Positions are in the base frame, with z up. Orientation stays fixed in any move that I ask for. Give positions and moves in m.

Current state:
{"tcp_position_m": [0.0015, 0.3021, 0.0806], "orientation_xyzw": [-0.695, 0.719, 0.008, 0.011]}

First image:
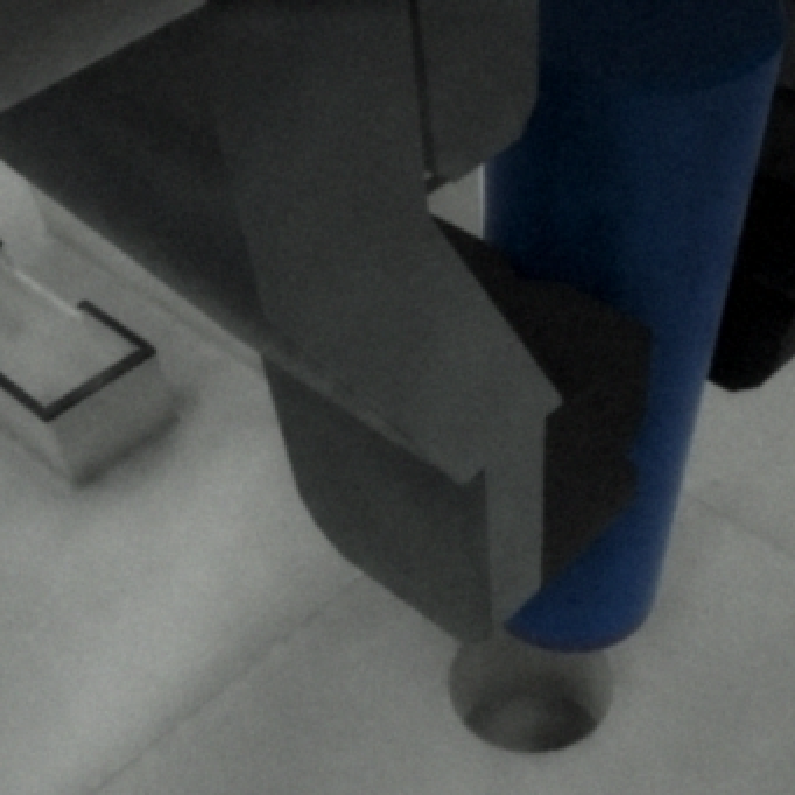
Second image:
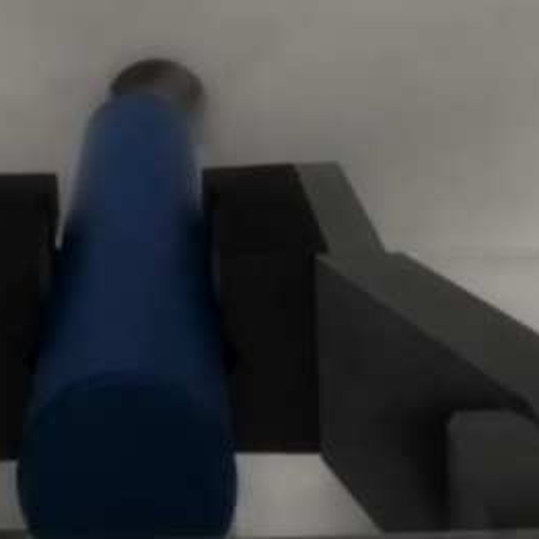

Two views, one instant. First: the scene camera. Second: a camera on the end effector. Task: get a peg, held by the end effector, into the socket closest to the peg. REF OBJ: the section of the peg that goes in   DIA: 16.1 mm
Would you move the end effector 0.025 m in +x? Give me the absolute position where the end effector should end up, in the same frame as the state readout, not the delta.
[0.0265, 0.3021, 0.0806]

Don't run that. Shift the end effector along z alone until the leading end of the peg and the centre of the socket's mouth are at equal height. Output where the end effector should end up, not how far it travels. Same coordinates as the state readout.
[0.0015, 0.3021, 0.0658]
